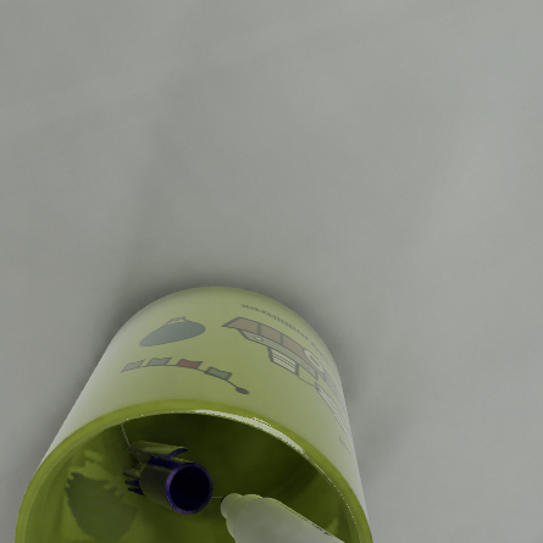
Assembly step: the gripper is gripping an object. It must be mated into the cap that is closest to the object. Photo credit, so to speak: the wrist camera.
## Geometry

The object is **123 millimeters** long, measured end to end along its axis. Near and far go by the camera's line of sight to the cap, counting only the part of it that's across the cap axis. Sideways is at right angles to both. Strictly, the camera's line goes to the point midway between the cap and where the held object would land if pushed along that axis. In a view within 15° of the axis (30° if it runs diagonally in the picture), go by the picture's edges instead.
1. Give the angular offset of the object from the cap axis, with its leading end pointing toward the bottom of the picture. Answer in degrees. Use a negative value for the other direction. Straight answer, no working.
-7
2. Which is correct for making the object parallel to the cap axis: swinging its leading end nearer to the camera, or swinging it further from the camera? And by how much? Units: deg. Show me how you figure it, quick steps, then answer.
Leading end at (224, 499)
30 mm back along its center line: (265, 530)
If it were straight, that would be at (279, 518)
The difference has a component of 9.6 px nearer to the camera
At about 3.65 px/mm, that's 9.6 / 3.65 = 2.6 mm
Its tail end leans asin(2.6 / 30) = 5° that way, so its leading end points further from the camera
Answer: 5° nearer
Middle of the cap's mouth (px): (190, 488)
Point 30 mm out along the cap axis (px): (236, 503)
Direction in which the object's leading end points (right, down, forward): [-0.26, -0.05, 0.96]
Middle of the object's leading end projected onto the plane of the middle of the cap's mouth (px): (189, 488)
